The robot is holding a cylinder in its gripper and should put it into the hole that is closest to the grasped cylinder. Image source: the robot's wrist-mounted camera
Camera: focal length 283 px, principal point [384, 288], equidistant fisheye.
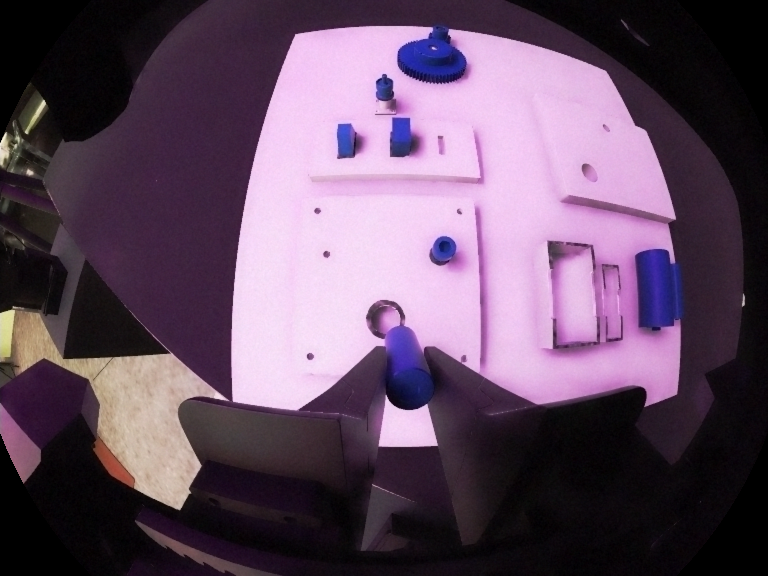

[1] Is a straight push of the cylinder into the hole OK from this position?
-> Not yet. Swing the cylinder's back end 15.7° up in the image, pivoting on its lower end. Move the cylinder 8 mm left and 11 mm up in the image. Then guide it straight in.
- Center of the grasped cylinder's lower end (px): [400, 341]
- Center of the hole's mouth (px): [385, 319]
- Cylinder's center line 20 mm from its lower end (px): [403, 356]
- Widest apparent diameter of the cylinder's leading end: 33 px
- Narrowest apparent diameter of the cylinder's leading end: 31 px
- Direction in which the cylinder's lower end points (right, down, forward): [-0.01, -0.13, 0.99]
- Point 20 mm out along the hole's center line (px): [385, 318]
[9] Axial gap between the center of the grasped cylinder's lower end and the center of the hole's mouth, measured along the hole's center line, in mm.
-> Hard to tell from nearly end-on: about 21 to 38 mm. A look from the side would help.
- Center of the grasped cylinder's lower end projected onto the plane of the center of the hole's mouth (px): [399, 338]
